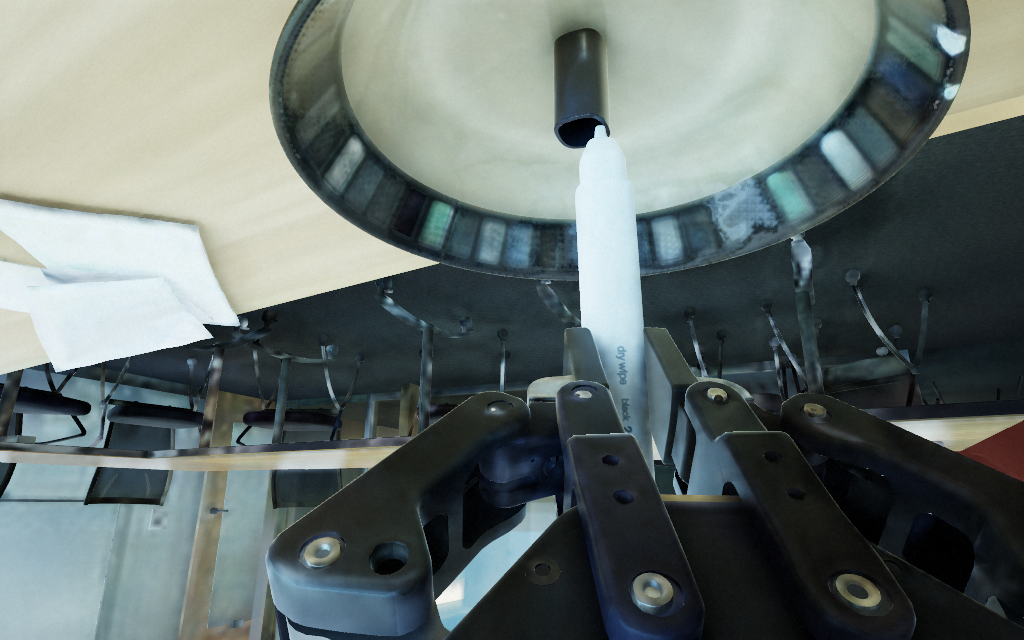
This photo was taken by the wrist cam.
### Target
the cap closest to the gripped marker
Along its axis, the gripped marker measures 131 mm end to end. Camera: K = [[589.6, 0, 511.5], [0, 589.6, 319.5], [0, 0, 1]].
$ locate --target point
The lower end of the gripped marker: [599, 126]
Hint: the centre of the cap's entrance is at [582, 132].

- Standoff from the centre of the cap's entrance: 0 mm
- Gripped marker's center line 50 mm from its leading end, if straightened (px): [606, 267]
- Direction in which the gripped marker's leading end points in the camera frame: [0.00, -0.95, 0.32]

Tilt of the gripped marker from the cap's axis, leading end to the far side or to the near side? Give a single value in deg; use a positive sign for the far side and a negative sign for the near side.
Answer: 1

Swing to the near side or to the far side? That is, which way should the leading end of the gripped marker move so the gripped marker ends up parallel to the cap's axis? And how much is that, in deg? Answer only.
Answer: Near side, 1°
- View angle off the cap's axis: 55°

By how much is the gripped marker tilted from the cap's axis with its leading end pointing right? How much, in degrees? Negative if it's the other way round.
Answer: -1

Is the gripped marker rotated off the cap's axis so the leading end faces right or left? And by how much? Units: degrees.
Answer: Left, 1°

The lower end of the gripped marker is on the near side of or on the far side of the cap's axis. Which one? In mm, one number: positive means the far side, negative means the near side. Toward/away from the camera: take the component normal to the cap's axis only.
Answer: -3

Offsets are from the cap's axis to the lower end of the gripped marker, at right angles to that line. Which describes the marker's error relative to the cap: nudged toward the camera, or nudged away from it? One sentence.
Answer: It's nudged toward the camera.
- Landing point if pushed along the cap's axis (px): [599, 125]
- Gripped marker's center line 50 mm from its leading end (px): [608, 265]
